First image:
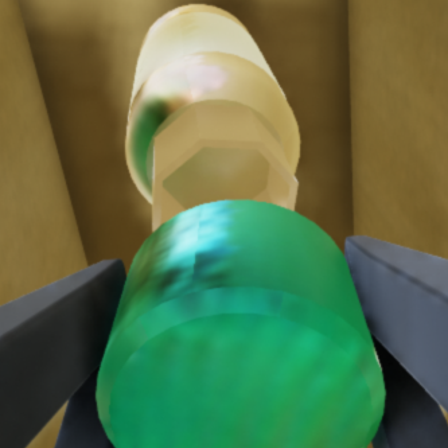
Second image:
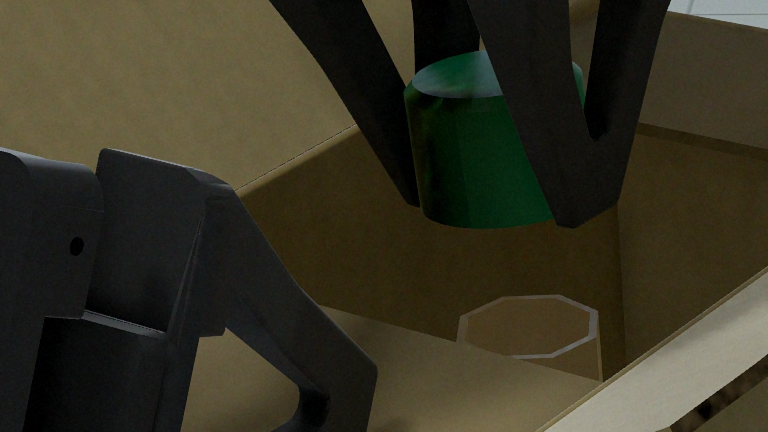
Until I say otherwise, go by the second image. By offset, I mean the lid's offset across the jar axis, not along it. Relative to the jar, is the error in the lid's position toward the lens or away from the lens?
Toward the lens

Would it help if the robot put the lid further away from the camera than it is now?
Yes

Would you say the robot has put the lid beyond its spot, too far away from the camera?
No

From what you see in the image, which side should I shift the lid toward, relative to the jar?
The right

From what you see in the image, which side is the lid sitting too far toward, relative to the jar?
The left

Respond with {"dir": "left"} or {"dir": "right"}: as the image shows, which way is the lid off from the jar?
{"dir": "left"}

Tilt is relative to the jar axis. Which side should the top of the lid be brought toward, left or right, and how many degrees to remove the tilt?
Right, 3°

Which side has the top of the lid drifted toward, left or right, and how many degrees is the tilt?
Left, 3°

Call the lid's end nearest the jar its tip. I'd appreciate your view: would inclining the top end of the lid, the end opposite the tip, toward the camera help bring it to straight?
Yes

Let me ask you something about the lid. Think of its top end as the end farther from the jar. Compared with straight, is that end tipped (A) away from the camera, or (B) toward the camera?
A
